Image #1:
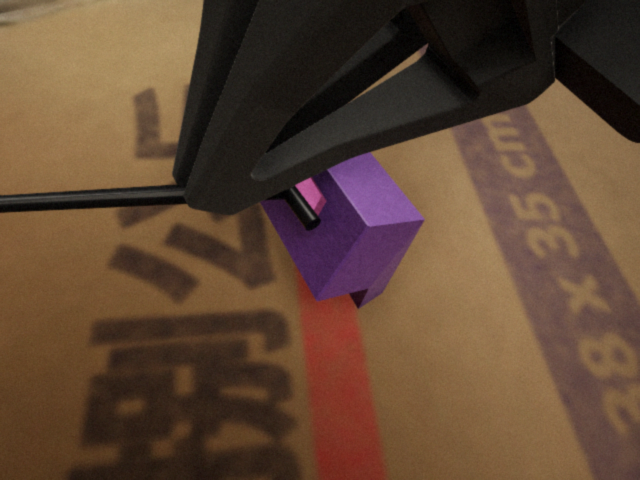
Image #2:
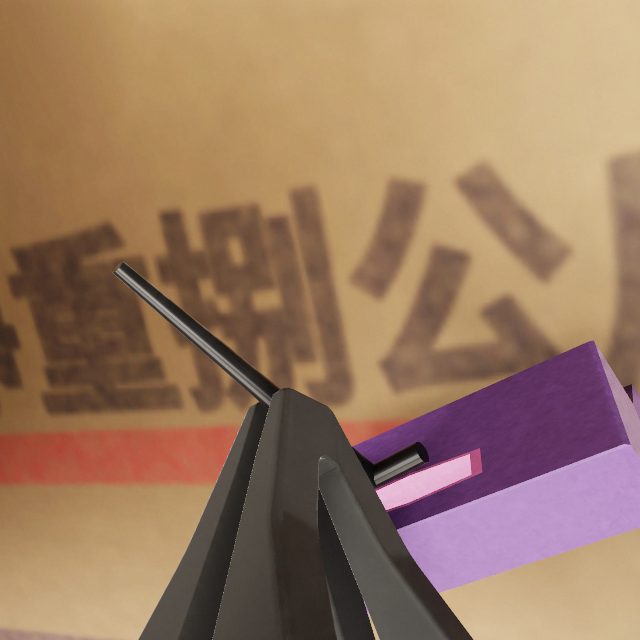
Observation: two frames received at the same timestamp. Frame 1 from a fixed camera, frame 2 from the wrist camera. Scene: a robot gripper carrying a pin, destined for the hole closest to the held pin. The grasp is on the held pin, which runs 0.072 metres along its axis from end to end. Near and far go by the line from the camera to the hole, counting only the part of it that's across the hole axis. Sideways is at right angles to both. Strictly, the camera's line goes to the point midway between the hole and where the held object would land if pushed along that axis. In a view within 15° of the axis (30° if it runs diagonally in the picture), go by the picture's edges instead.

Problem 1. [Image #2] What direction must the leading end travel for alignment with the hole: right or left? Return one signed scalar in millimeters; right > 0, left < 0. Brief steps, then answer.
Leading end at (376, 485), hole at (409, 488)
Gap along the axis ≈ 2.9 mm
Pushed straight in, it lands at (383, 493)
Its miss has a component of 22.0 px left
Scale that way ≈ 4.64 px/mm
Offset = 22.0 / 4.64 = 4.7 mm
Final answer: 4.7
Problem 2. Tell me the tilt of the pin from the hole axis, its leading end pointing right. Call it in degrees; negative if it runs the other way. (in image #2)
7
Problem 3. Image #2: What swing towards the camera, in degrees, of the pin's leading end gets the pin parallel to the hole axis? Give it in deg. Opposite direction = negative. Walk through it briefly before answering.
If it were straight, the pin would be seen about 54° from end-on
It's seen about 53° from end-on
Its back end leans 54 - 53 = 1° closer to the camera, so its leading end points farther from the camera
Final answer: 1
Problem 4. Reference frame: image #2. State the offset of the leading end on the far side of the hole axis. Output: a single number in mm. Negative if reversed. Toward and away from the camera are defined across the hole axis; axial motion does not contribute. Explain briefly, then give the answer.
Image #2: leading end at (376, 485), hole at (409, 488)
Image #1: leading end at (293, 188), hole at (293, 168)
Let g be the gap along the axis, d the offset away from image #2's camera, and s the offset to the right in image #2
s ≈ -4.8 mm
In image #2 it looks 5.2 mm out along the axis: 0.79 g + 0.61 d + 0.01 s = 5.2
In image #1 it looks 5.5 mm across the axis (down is positive): 0.98 d - 0.18 s = 5.5
Solving: g = 3.0 mm, d = 4.7 mm
Final answer: 4.7
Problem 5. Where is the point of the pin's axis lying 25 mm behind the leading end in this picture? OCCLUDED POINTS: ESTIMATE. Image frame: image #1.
(215, 192)
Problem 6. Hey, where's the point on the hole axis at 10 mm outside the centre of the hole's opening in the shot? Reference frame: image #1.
(264, 168)
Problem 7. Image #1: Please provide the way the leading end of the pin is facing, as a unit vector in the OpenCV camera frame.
[0.71, -0.13, 0.69]
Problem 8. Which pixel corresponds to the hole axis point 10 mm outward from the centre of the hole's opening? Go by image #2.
(383, 459)
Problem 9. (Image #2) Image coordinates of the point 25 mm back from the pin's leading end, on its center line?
(299, 420)
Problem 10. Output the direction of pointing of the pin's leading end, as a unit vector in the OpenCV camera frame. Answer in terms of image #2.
[0.66, 0.62, 0.42]
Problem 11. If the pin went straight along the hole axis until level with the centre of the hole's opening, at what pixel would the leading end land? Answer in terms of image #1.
(301, 187)
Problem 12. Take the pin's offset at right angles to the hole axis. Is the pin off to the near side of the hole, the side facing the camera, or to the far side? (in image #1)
near
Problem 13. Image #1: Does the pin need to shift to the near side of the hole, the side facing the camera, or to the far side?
far
